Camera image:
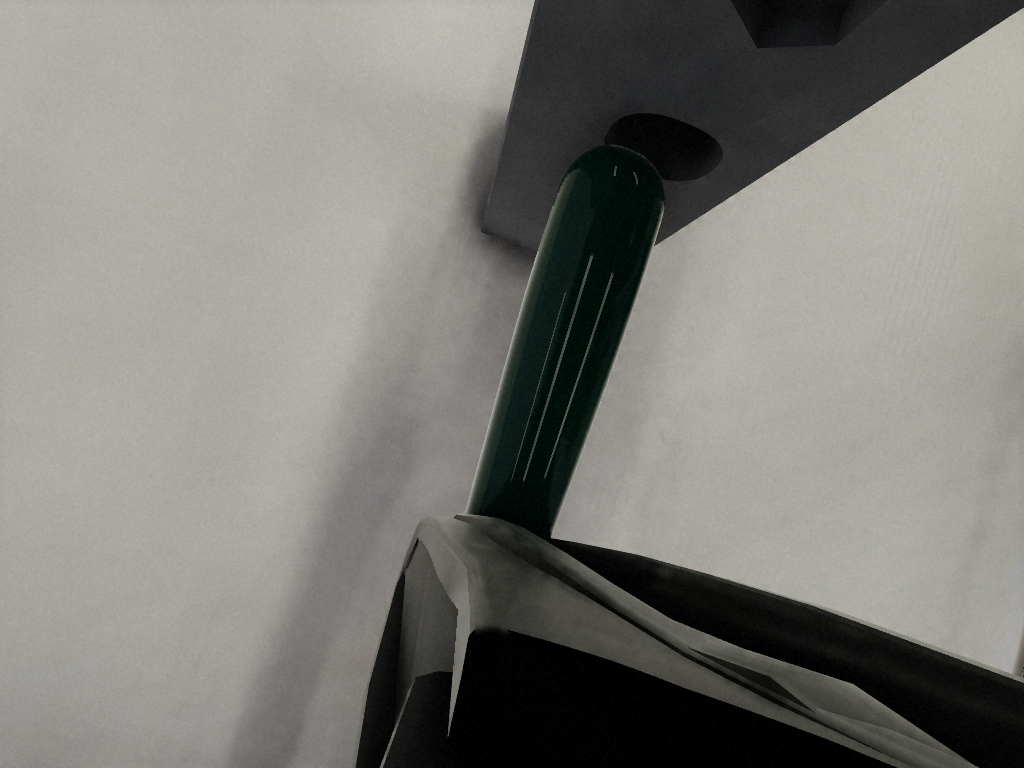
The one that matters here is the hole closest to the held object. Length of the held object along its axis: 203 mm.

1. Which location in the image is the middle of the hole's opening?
(661,150)

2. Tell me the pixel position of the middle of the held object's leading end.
(625,153)

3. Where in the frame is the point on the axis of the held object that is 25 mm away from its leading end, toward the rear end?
(572,320)

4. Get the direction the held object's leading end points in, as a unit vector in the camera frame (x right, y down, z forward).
[0.30, -0.95, -0.02]

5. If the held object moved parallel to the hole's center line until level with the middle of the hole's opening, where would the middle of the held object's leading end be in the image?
(630,136)

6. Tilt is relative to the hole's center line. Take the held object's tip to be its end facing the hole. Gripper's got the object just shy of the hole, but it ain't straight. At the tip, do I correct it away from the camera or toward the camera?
Away

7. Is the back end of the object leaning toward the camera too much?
No

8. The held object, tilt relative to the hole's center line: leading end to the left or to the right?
Right

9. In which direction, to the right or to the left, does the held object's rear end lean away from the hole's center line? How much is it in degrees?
3° left

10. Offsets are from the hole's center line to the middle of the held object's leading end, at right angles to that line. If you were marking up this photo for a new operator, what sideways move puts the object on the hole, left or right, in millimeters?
Right, 5 mm

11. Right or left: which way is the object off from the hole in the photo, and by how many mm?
Left, 5 mm

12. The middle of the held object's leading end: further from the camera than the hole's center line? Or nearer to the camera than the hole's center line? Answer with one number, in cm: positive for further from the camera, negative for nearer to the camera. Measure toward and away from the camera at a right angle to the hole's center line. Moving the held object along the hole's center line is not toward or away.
-0.2

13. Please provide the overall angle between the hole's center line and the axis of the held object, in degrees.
4

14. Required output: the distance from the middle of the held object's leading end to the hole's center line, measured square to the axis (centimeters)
0.5
